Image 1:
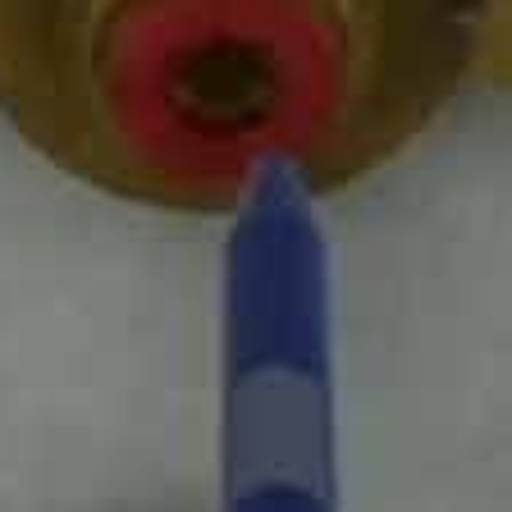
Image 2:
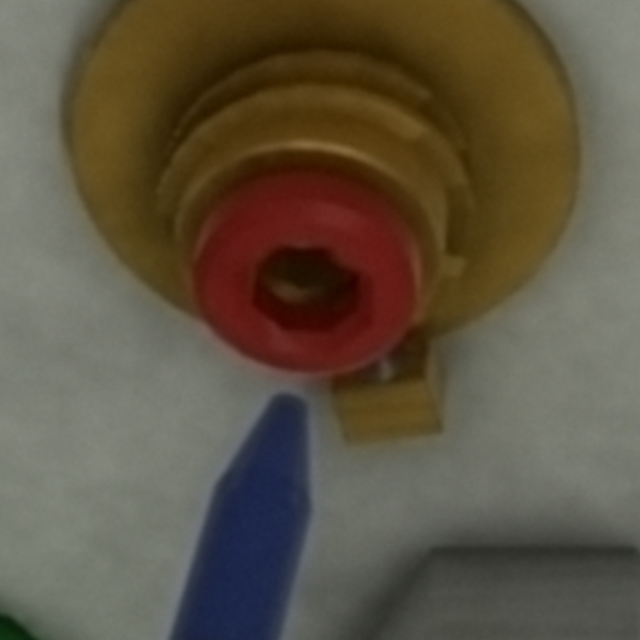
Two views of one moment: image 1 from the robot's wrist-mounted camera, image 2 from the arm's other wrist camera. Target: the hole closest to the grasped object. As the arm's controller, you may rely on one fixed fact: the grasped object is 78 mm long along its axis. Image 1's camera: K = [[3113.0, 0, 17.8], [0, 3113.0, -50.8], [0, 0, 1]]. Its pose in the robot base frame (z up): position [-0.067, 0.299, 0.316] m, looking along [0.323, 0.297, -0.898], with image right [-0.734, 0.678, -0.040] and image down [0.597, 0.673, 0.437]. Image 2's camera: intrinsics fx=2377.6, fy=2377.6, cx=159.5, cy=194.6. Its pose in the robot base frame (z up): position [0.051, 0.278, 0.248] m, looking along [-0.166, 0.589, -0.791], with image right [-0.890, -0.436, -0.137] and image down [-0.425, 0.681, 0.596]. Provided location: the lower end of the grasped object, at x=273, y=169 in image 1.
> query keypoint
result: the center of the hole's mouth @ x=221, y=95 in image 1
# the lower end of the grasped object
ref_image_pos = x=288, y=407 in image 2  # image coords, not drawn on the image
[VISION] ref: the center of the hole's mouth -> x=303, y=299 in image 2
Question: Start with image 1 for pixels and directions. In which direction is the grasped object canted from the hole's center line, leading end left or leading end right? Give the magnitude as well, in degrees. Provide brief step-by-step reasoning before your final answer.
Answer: Leading end at x=273, y=169
30 mm back along its center line: x=277, y=423
If it were straight, that would be at x=288, y=392
The difference has a component of 12.2 px left
At about 14.89 px/mm, that's 12.2 / 14.89 = 0.8 mm
Its tail end leans asin(0.8 / 30) = 2° that way, so its leading end points right
Final answer: Right, 2°
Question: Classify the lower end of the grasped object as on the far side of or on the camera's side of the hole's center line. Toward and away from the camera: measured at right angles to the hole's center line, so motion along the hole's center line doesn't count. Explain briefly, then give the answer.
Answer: Image 1: leading end at x=273, y=169, hole at x=221, y=95
Image 2: leading end at x=288, y=407, hole at x=303, y=299
Let g be the gap along the axis, d the offset away from image 1's camera, and s the offset to the right in image 1
s ≈ 3.7 mm
In image 1 it looks 5.7 mm out along the axis: 0.48 g + 0.88 d - 0.01 s = 5.7
In image 2 it looks 0.1 mm across the axis (right is positive): -0.87 d + 0.5 s = 0.1
Solving: g = 8.3 mm, d = 2.0 mm
Final answer: Far side
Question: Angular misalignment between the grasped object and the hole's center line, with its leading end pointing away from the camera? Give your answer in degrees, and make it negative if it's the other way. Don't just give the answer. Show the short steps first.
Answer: If it were straight, the grasped object would be seen about 30° from end-on
It's seen about 35° from end-on
Its tail end leans 35 - 30 = 5° away from the camera, so its leading end points towards the camera
Final answer: -5
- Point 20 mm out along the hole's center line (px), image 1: x=227, y=228
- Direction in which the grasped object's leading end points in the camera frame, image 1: [0.06, -0.51, 0.86]
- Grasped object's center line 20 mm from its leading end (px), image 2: x=237, y=594
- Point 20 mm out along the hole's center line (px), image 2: x=278, y=472
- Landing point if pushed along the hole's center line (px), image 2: x=298, y=338
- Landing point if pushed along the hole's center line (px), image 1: x=269, y=115
